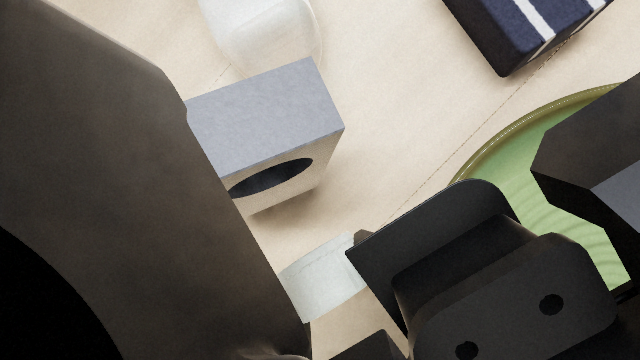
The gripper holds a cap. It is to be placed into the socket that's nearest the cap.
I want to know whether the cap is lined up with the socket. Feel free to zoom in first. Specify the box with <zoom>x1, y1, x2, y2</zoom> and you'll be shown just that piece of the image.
<zoom>140, 110, 390, 360</zoom>
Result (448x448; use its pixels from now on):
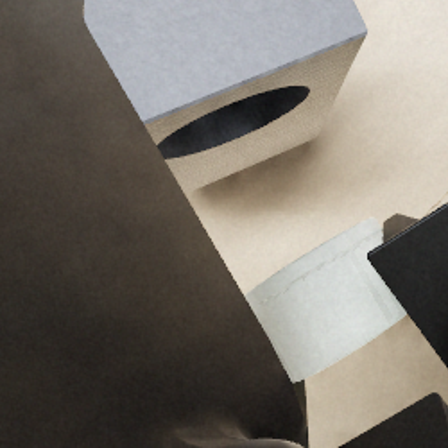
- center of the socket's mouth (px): [233, 123]
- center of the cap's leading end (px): [308, 257]
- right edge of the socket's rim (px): [309, 91]
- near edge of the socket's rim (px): [224, 106]
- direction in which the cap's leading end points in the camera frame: [-0.52, -0.82, 0.23]
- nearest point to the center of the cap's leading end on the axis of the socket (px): [293, 264]
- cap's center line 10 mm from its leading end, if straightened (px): [328, 302]
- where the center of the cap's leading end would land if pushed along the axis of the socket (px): [247, 117]
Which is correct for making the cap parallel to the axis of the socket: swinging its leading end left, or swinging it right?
right
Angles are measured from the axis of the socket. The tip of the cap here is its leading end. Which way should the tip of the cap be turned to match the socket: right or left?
Right
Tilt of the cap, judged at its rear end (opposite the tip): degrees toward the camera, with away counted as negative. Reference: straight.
6°
